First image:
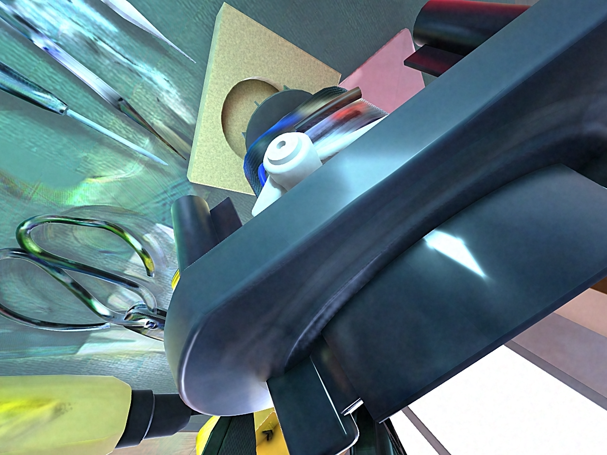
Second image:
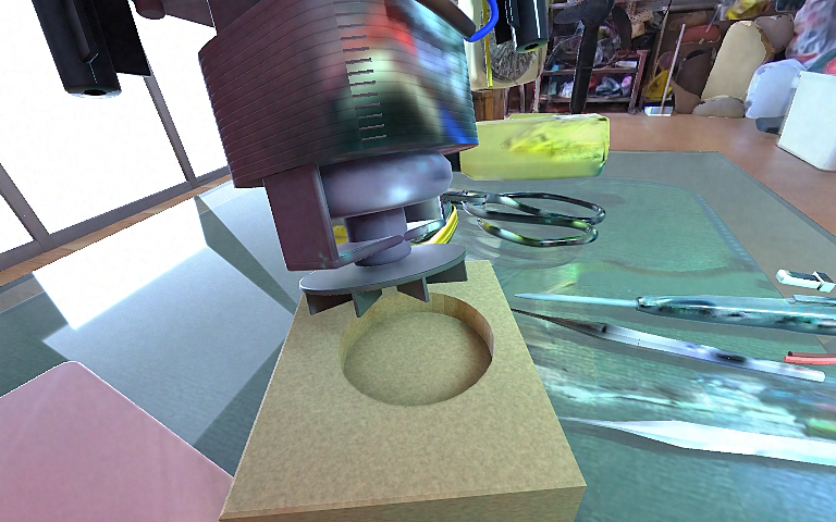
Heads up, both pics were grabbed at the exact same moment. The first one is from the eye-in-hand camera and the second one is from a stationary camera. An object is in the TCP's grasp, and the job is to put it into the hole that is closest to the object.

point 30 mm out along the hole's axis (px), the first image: (277, 123)
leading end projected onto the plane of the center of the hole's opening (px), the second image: (394, 333)
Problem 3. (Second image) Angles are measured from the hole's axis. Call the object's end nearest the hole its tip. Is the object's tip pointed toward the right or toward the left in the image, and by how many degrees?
Toward the right, 5°
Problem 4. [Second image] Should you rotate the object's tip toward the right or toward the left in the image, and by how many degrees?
Toward the left, 5°
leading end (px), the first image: (284, 133)
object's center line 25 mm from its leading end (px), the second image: (375, 225)
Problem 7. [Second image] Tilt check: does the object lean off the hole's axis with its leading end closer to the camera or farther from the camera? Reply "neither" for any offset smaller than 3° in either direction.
closer
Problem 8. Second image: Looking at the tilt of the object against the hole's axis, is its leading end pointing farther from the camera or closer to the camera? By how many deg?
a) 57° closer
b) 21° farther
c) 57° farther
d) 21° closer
d
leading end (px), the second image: (388, 286)
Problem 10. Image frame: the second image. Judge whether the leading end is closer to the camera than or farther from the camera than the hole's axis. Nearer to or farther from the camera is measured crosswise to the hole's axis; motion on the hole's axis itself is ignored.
farther
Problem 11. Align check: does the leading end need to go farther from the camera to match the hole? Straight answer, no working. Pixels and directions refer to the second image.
no
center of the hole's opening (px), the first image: (263, 124)
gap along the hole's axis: 25.8 mm
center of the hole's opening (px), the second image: (415, 338)
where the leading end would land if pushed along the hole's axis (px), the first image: (272, 132)
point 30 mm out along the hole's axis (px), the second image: (410, 282)
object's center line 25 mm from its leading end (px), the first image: (298, 148)
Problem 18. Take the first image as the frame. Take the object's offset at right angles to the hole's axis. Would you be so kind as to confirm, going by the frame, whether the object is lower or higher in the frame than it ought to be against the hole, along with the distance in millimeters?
Lower, 6.5 mm
